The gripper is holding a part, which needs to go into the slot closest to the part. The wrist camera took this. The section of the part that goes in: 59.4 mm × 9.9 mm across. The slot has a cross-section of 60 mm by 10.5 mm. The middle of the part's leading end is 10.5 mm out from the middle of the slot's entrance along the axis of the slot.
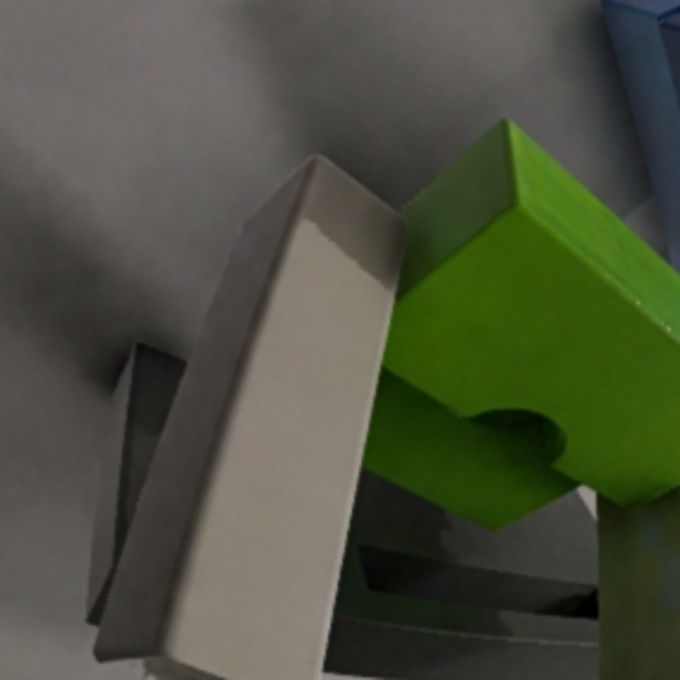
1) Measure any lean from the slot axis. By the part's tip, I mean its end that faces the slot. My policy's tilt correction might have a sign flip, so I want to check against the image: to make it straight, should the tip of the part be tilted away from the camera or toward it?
The tip should be tilted toward the camera.
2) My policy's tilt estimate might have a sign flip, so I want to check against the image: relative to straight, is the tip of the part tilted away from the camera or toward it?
The tip is tilted away from the camera.
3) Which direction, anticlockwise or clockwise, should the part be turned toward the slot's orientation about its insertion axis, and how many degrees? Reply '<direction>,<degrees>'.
anticlockwise,6
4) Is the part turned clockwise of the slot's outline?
Yes.
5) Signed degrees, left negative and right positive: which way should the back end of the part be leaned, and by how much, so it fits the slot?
-18°
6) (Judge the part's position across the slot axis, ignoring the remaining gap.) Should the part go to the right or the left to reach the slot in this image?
The right
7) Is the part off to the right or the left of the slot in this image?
The left
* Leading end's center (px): [378, 452]
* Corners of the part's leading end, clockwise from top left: [244, 351], [493, 492], [495, 533], [232, 395]
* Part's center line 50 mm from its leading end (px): [597, 302]
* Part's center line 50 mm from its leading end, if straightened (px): [536, 223]
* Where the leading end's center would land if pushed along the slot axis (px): [350, 491]
